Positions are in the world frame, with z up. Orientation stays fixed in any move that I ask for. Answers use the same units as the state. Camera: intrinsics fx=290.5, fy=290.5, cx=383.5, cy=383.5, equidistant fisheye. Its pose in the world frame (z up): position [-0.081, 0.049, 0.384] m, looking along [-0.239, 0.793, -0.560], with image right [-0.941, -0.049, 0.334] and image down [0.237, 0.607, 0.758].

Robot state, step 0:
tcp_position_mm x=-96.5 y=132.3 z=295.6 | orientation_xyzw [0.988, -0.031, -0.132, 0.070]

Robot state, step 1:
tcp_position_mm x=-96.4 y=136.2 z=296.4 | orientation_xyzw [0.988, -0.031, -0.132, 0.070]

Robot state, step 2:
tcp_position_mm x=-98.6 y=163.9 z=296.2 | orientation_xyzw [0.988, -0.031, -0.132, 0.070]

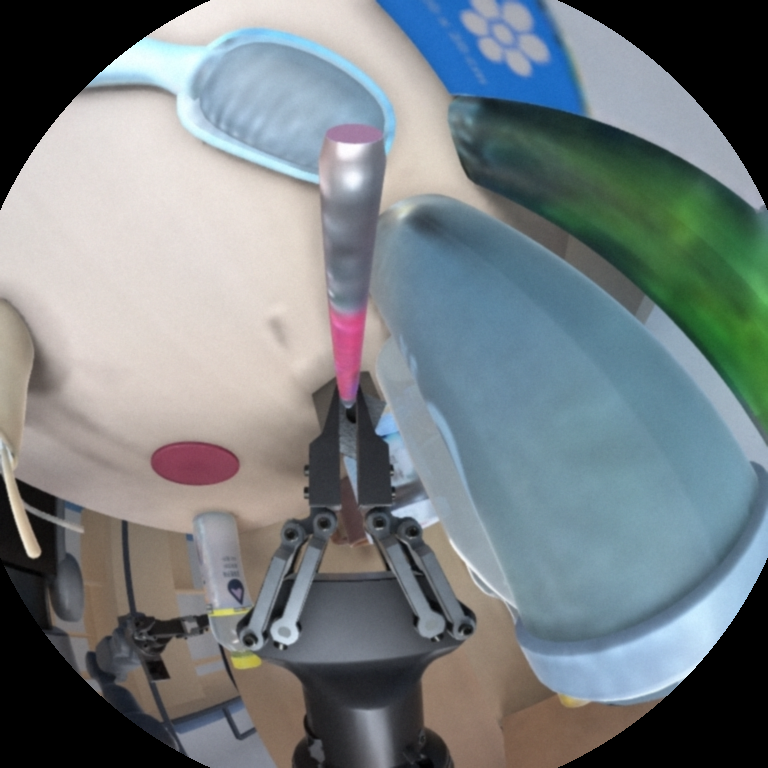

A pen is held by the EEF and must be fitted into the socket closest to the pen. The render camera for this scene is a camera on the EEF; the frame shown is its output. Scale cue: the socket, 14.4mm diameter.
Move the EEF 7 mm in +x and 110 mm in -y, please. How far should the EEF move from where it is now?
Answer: x=7.0 y=-110.0 z=0.0

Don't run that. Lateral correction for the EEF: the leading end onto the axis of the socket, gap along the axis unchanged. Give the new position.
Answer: x=-102.3 y=166.0 z=300.8

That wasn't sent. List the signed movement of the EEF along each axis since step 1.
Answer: x=-2.2 y=27.7 z=-0.2
